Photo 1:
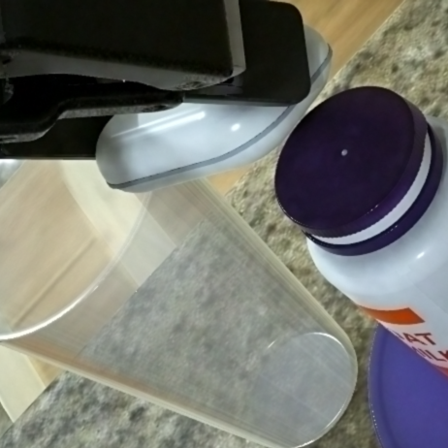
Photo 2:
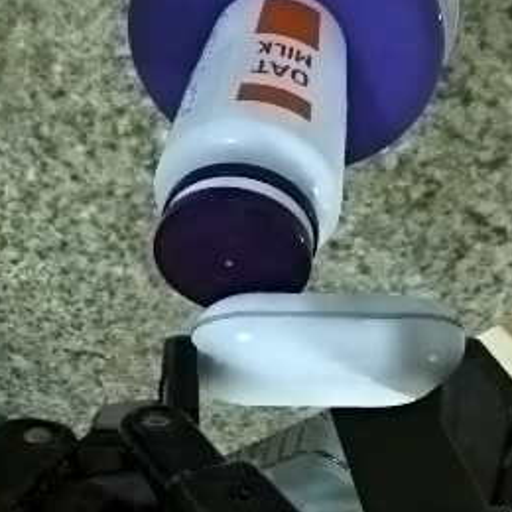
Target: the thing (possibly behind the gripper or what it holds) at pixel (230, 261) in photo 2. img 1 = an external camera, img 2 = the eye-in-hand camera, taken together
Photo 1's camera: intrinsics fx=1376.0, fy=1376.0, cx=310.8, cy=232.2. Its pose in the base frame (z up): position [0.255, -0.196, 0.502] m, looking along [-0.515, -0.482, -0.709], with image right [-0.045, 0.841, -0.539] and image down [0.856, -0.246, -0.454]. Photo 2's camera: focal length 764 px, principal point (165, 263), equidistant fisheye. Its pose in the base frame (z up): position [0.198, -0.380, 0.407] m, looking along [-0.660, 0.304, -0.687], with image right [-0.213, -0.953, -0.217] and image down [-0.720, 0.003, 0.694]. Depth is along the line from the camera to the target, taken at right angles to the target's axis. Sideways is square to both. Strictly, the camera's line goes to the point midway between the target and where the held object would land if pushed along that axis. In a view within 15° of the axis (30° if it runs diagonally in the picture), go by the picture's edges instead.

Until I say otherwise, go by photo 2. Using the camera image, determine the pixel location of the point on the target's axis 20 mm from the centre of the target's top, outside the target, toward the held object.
(216, 324)

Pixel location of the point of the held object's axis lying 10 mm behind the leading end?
(324, 357)

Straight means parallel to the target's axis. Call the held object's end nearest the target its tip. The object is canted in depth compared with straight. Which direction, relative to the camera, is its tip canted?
Toward the camera

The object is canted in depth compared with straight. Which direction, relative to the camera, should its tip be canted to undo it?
Away from the camera

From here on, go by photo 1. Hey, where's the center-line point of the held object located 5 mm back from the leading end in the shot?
(221, 122)

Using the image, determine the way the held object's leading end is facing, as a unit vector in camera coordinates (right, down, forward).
[0.53, 0.75, 0.40]

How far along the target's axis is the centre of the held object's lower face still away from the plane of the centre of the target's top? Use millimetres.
12.5 mm

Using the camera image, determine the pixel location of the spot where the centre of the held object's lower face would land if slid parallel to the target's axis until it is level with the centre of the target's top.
(262, 164)

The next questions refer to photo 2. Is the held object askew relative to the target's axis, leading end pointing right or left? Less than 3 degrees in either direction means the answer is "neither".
left

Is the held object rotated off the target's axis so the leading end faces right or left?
left

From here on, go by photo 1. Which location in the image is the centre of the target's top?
(342, 155)

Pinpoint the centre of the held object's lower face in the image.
(232, 138)

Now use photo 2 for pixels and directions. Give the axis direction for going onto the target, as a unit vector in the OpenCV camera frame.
[0.22, -0.69, 0.69]

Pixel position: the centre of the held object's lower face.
(323, 315)

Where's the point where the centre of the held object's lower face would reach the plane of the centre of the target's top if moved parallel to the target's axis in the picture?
(327, 276)

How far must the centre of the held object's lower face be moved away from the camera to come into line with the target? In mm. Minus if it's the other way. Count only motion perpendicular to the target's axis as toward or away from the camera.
+0.5

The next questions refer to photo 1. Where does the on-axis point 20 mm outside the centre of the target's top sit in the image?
(295, 110)

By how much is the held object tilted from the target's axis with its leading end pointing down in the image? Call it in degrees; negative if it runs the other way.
+12

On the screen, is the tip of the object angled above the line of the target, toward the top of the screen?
No
